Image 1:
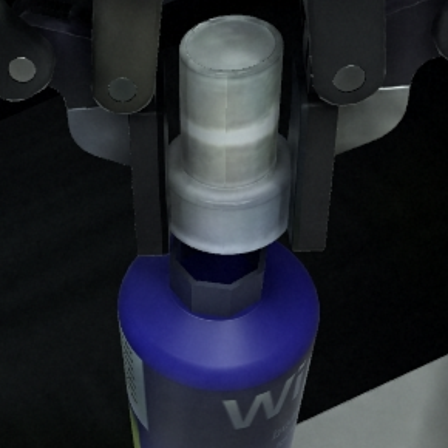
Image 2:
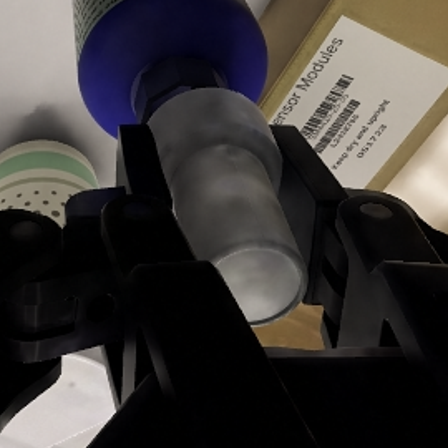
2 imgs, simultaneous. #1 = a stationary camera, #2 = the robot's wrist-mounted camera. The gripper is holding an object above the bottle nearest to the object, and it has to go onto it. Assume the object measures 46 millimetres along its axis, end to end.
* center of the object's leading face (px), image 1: [226, 207]
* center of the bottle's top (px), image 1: [218, 250]
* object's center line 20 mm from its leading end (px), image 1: [228, 142]
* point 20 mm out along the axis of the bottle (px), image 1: [221, 195]
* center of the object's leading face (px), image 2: [204, 143]
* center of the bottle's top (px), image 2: [187, 121]
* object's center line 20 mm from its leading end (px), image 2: [222, 197]
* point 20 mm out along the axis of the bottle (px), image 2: [203, 173]
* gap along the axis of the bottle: 12.7 mm
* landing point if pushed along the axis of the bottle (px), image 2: [194, 112]
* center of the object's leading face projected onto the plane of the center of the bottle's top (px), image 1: [224, 241]

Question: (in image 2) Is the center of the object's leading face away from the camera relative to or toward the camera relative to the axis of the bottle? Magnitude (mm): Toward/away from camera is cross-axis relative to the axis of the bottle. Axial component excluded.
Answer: toward, 2.0 mm

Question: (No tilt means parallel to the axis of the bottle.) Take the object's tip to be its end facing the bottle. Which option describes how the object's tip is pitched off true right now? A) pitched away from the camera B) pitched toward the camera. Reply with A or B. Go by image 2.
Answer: A

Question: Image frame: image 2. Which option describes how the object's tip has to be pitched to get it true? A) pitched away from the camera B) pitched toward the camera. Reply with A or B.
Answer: B

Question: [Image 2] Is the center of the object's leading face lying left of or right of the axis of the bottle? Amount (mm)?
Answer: right, 2.2 mm

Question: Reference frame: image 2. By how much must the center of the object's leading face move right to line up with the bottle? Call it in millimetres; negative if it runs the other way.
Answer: -2.2
